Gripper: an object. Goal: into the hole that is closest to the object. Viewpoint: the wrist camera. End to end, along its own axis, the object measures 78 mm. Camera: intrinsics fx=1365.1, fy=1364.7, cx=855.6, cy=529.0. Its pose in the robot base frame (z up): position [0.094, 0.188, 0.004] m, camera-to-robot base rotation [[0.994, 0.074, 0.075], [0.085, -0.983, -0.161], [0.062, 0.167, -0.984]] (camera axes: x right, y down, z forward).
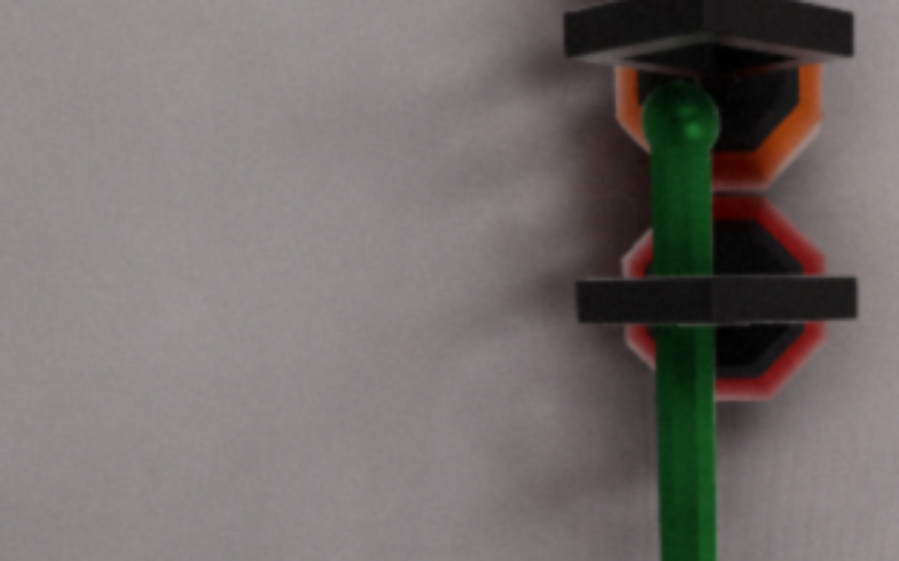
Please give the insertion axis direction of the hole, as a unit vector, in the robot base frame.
[-0.10, 0.99, 0.00]

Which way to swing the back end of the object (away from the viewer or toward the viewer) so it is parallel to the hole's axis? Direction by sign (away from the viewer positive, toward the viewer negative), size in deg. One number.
0

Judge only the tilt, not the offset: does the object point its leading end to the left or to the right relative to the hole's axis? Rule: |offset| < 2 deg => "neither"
neither

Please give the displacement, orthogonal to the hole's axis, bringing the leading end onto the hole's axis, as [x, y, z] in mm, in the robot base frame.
[2.3, 0.2, 2.8]

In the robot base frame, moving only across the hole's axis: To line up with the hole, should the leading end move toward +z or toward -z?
+z

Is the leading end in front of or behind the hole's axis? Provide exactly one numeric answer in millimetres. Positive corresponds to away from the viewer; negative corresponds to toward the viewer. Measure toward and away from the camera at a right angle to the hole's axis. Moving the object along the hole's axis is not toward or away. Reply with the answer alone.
2.9

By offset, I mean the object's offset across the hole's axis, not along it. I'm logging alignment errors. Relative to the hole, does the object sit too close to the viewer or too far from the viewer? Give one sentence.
It sits too far from the viewer.
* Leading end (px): [679, 81]
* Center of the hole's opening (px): [710, 57]
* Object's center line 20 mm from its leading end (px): [685, 377]
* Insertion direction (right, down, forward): [-0.01, -0.99, -0.17]
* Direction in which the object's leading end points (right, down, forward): [0.00, -0.99, -0.17]
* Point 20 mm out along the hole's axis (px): [720, 362]
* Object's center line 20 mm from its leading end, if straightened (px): [689, 377]
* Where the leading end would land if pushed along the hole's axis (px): [678, 65]
